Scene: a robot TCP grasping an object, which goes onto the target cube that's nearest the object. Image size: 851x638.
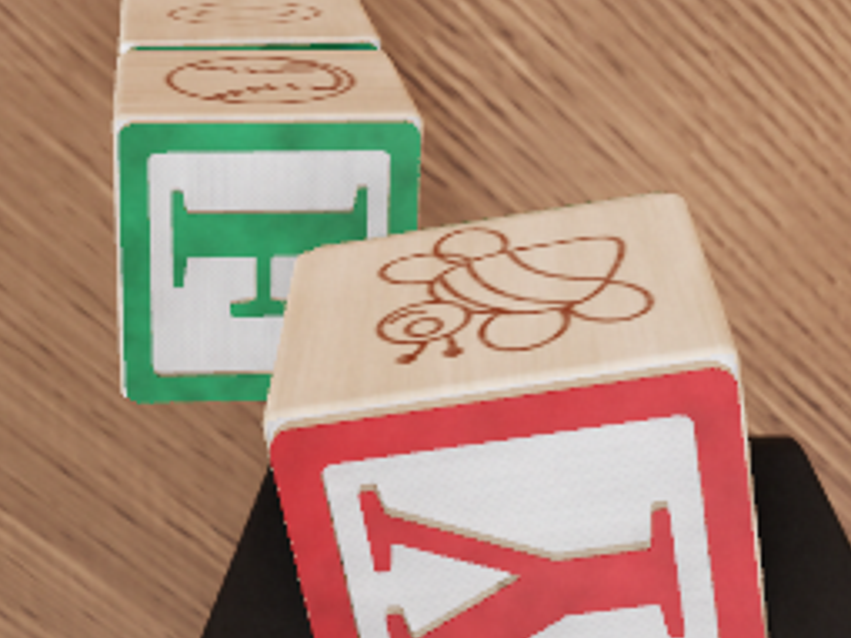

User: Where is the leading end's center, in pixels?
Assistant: (513, 385)

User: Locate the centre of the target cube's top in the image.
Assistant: (269, 266)

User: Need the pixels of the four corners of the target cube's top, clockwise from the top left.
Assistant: (115, 123), (422, 120), (410, 398), (124, 404)

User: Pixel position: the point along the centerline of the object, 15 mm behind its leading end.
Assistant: (520, 480)

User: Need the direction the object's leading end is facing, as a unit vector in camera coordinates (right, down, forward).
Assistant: [0.07, -0.44, 0.89]

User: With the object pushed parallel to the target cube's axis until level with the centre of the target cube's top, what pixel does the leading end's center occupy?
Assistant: (444, 242)

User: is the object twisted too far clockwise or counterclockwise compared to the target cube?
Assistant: counterclockwise

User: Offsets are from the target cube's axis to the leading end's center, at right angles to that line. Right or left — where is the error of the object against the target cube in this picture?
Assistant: Right

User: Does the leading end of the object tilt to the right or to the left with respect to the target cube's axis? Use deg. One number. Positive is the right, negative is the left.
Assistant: 10

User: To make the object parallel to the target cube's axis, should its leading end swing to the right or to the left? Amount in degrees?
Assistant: 10° left

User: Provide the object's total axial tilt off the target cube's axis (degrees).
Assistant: 10
